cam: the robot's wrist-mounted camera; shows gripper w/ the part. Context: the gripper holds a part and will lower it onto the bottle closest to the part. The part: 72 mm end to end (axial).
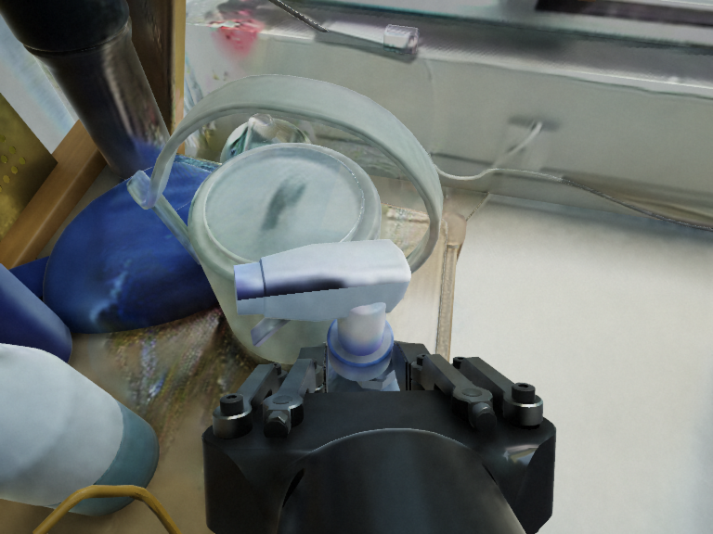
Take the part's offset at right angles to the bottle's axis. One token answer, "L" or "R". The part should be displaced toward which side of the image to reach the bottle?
R
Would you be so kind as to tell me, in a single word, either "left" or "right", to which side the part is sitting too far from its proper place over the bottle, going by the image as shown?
left
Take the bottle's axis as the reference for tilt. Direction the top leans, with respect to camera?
Away from the camera.
